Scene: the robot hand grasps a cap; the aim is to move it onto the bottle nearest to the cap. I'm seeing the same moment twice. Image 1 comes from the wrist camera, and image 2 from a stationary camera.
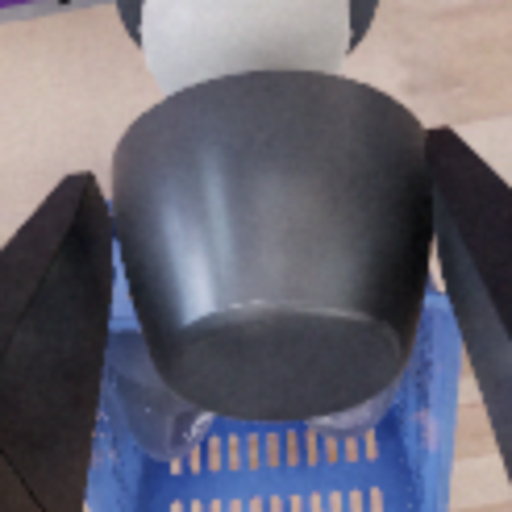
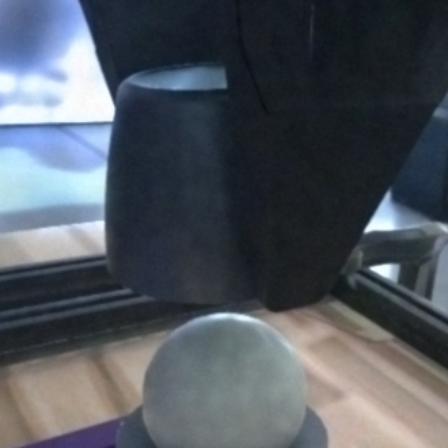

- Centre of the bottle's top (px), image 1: (247, 97)
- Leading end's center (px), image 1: (272, 176)
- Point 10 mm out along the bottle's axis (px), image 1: (249, 143)
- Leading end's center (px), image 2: (233, 248)
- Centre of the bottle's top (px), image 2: (226, 322)
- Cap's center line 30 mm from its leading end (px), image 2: (217, 81)
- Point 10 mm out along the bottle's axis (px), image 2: (227, 275)
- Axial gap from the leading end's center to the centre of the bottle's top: 16.7 mm
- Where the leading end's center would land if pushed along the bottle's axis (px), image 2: (232, 328)
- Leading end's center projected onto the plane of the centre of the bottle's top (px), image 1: (267, 96)

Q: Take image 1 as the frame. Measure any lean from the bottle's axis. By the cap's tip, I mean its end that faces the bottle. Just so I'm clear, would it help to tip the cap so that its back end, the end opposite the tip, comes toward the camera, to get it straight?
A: Yes

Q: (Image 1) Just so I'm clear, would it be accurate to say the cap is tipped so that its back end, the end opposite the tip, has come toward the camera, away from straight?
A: No

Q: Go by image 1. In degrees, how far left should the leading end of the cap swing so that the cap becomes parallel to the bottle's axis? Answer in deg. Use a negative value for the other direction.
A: 0

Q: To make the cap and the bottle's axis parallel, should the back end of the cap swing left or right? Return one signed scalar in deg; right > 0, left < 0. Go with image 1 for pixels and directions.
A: 0
